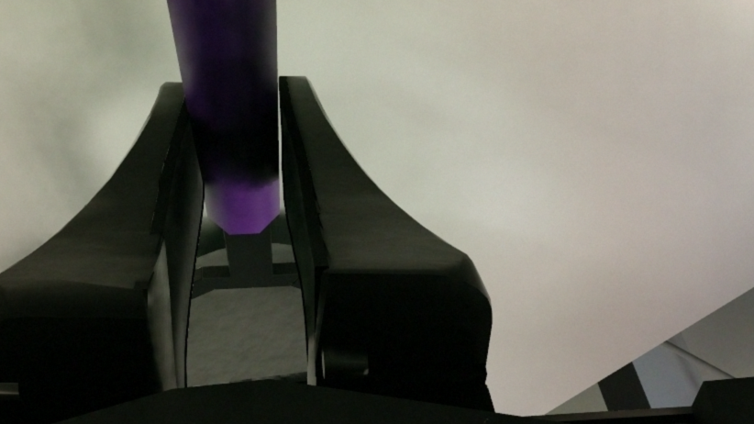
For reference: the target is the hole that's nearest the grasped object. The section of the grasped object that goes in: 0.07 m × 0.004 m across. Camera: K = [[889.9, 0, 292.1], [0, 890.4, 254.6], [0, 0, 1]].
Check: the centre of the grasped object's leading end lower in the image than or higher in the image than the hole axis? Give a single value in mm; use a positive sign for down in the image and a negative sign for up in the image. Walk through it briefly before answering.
Leading end at (258, 348), hole at (264, 387)
Gap along the axis ≈ 5.4 mm
Pushed straight in, it lands at (259, 352)
Its miss has a component of 34.4 px up in the image
Scale that way ≈ 2.69 px/mm
Offset = 34.4 / 2.69 = 12.8 mm
=> -12.8

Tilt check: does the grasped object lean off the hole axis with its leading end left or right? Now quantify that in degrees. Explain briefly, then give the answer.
Leading end at (258, 348)
50 mm back along its center line: (254, 300)
If it were straight, that would be at (256, 304)
The difference has a component of 1.8 px left
At about 3.25 px/mm, that's 1.8 / 3.25 = 0.6 mm
Its tail end leans asin(0.6 / 50) = 1° that way, so its leading end points right
=> Right, 1°

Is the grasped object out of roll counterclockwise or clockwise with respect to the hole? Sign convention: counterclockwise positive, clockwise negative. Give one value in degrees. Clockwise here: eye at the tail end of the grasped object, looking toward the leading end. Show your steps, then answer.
Across its leading end, its midline runs from (162, 353) to (355, 344)
Matched to the hole, that would run from (162, 361) to (354, 336)
So it's rolled about 5° clockwise
=> -5

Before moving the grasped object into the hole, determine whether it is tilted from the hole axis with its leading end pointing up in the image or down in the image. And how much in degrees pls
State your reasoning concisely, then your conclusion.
Leading end at (258, 348)
50 mm back along its center line: (254, 300)
If it were straight, that would be at (256, 304)
The difference has a component of 3.3 px up in the image
At about 3.08 px/mm, that's 3.3 / 3.08 = 1.1 mm
Its tail end leans asin(1.1 / 50) = 1° that way, so its leading end points down in the image
=> Down, 1°
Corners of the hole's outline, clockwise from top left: (161, 390), (363, 364), (366, 384), (162, 410)
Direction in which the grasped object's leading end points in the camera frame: [-0.01, 0.39, 0.92]
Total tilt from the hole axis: 1°
